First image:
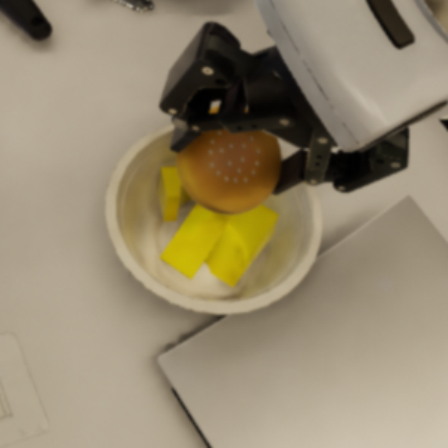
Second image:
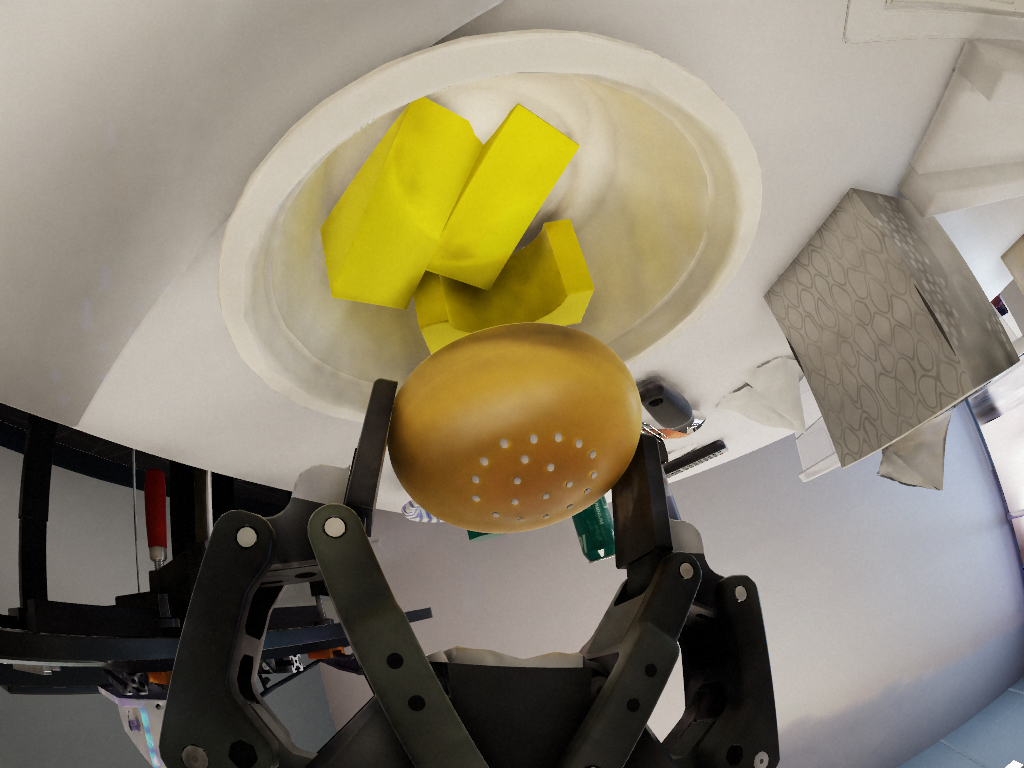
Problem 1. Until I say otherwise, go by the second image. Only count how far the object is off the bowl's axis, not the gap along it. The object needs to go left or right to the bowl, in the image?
Right
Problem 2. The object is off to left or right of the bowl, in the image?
Left
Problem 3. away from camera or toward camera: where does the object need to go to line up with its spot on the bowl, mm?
toward camera, 19.4 mm
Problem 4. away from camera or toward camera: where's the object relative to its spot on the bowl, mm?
away from camera, 19.4 mm
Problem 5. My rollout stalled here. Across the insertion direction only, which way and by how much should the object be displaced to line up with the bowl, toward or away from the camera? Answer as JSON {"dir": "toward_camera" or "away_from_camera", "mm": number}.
{"dir": "toward_camera", "mm": 19.4}
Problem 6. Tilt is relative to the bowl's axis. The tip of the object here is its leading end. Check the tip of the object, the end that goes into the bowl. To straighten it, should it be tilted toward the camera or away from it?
Toward the camera
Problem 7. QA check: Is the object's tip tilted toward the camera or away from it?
The tip is tilted 27° away from the camera.
